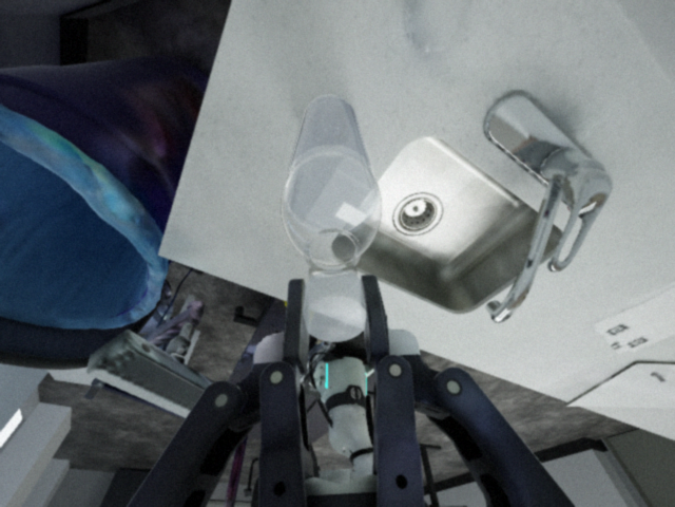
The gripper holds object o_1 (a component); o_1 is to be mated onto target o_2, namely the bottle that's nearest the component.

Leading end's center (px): (334,293)
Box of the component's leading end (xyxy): [304, 269, 364, 315]
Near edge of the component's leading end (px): (333,269)
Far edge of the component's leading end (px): (335,315)
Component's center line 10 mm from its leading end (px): (335,308)
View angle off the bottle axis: 40.0°
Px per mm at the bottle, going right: 1.7
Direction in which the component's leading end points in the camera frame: [-0.03, -0.54, 0.84]
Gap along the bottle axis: 29.8 mm
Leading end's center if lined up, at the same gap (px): (333,293)
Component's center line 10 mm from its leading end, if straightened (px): (335,309)
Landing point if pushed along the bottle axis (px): (333,254)

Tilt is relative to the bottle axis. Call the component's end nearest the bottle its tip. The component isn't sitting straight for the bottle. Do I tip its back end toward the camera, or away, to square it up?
Away

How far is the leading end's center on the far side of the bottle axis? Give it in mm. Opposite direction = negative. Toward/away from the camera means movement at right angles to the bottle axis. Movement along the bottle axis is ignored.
0.3

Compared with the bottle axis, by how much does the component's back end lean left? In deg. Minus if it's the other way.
-0.3

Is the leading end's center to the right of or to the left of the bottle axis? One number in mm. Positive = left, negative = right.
-0.5
